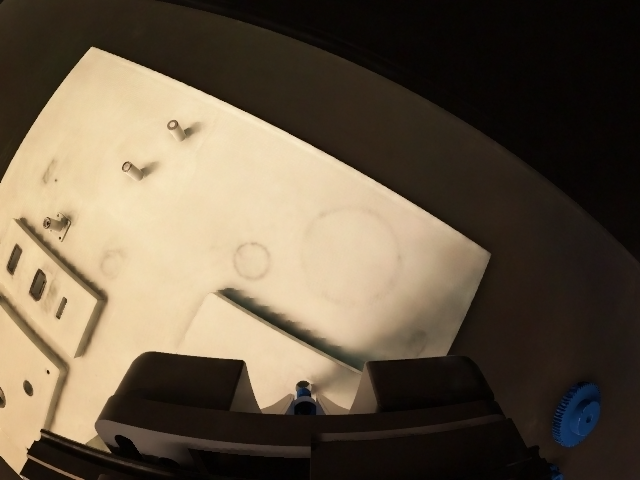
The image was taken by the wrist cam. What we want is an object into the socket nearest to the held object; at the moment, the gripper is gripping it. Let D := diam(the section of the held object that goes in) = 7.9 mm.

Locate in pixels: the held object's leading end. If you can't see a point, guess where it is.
[303, 393]
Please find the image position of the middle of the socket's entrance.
[303, 387]
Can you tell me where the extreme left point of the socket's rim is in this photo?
[295, 388]
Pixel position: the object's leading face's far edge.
[304, 400]
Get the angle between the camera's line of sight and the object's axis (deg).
20
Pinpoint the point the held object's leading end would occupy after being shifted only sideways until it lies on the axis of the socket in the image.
[303, 390]
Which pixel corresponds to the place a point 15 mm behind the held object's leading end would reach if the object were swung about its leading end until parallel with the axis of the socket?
[304, 402]
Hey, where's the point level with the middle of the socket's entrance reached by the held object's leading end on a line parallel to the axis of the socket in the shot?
[303, 391]
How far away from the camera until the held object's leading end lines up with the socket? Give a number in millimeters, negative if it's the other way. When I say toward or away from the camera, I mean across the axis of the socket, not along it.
-2.1
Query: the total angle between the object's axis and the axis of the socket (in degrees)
1
